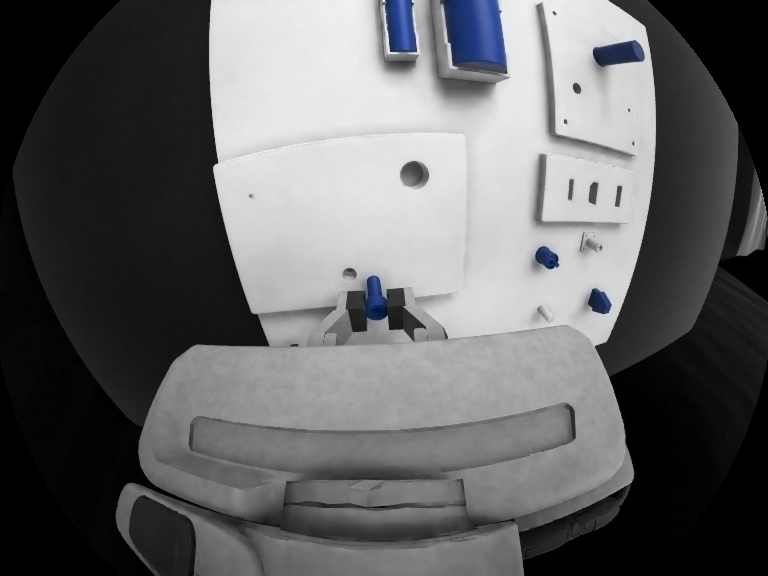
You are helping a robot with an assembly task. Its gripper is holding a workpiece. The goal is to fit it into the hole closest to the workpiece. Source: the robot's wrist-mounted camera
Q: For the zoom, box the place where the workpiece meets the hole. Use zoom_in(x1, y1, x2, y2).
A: zoom_in(330, 250, 430, 350)
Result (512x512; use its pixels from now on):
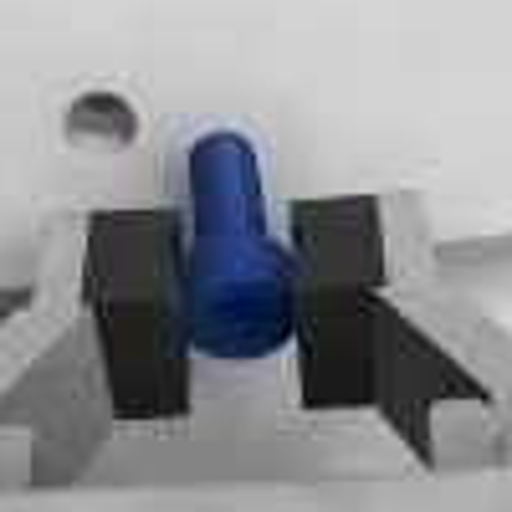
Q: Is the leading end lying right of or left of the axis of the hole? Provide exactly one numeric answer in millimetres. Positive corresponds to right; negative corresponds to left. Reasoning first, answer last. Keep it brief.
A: Leading end at (222, 157), hole at (99, 127)
Gap along the axis ≈ 4.9 mm
Pushed straight in, it lands at (220, 139)
Its miss has a component of 120.1 px right
Scale that way ≈ 8.04 px/mm
Offset = 120.1 / 8.04 = 14.9 mm
Answer: 14.9
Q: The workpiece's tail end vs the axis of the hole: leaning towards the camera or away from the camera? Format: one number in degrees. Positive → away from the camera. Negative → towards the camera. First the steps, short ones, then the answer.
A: Leading end at (222, 157)
20 mm back along its center line: (236, 271)
If it were straight, that would be at (233, 240)
The difference has a component of 32.3 px away from the camera
At about 7.77 px/mm, that's 32.3 / 7.77 = 4.2 mm
Its tail end leans asin(4.2 / 20) = 12° that way, so its leading end points towards the camera
Answer: 12
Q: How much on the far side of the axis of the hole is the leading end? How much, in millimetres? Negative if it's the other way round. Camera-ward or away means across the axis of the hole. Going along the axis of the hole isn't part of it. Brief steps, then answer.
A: Leading end at (222, 157), hole at (99, 127)
Gap along the axis ≈ 4.9 mm
Pushed straight in, it lands at (220, 139)
Its miss has a component of 16.9 px away from the camera
Scale that way ≈ 7.22 px/mm
Offset = 16.9 / 7.22 = 2.3 mm
Answer: 2.3
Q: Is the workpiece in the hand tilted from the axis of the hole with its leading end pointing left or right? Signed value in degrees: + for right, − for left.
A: -1
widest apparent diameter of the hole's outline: 73 px
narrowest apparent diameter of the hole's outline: 65 px
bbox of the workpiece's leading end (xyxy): [188, 130, 256, 183]
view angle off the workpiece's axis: 39 deg
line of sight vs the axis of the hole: 26 deg
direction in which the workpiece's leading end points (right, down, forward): [-0.10, -0.65, 0.75]
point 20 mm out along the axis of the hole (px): (96, 205)
